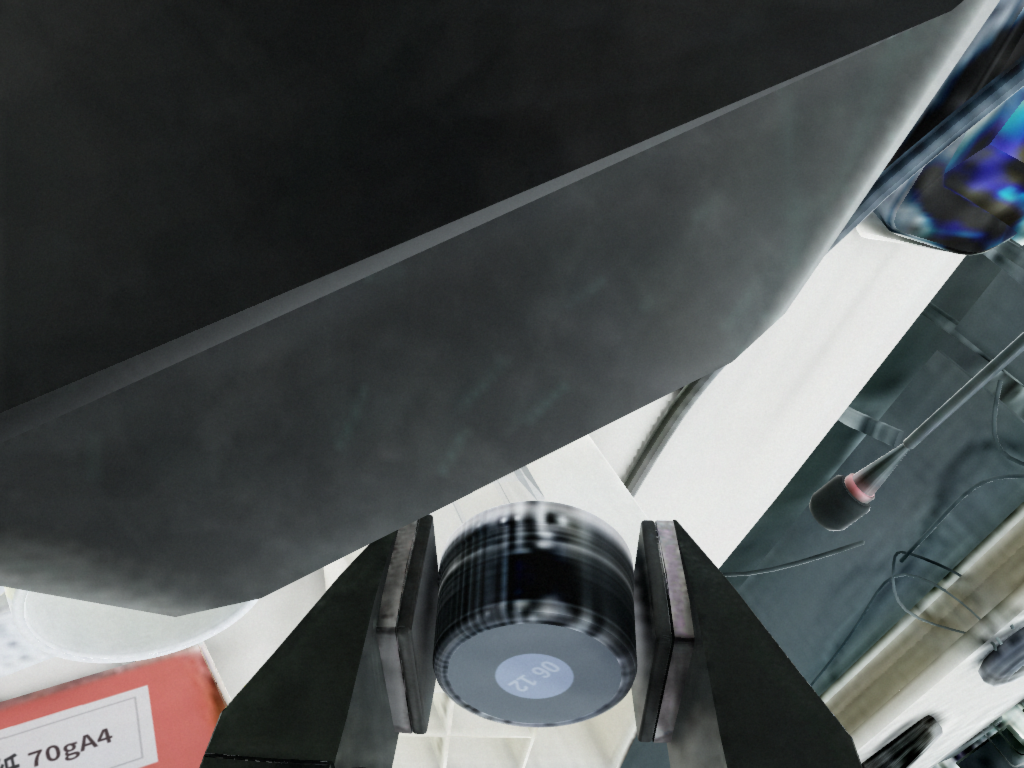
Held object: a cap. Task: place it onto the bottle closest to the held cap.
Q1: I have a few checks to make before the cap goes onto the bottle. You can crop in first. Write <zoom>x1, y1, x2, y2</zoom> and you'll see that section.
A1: <zoom>330, 310, 750, 730</zoom>
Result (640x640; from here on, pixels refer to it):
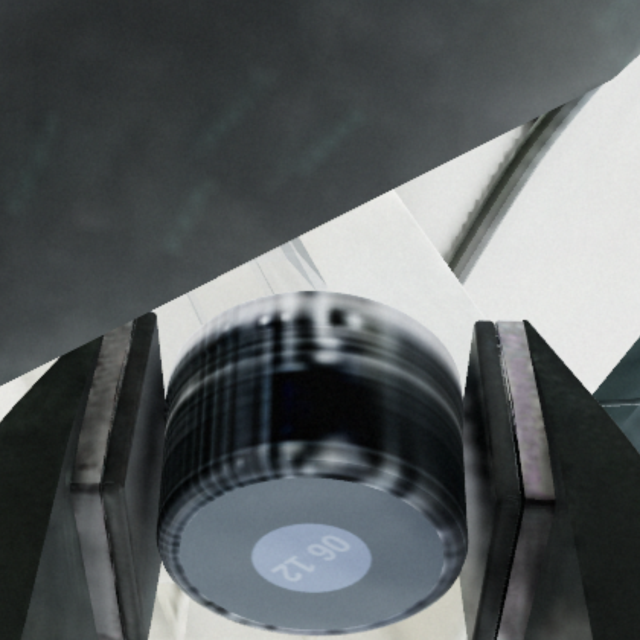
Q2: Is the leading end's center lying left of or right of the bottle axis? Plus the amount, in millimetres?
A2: right, 5.4 mm
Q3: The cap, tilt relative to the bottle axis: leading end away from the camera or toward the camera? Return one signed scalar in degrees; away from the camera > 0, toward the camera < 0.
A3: +16
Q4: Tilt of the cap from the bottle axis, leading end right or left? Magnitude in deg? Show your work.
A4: Leading end at [313, 391]
20 mm back along its center line: [310, 556]
If it were straight, that would be at [400, 554]
The difference has a component of 80.3 px left
At about 10.37 px/mm, that's 80.3 / 10.37 = 7.7 mm
Its back end leans asin(7.7 / 20) = 23° that way, so its leading end points right
Answer: right, 23 deg
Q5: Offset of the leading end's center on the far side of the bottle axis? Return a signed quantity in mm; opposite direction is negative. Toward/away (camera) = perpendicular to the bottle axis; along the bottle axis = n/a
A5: -2.9
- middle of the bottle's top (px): [226, 327]
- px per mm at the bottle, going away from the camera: 4.5
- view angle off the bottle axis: 58 deg
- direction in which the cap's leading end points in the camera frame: [0.04, -0.61, 0.80]
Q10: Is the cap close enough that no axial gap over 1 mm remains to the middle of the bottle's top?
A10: no
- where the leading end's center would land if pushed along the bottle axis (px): [261, 293]
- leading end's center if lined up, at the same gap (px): [275, 426]
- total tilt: 28 deg
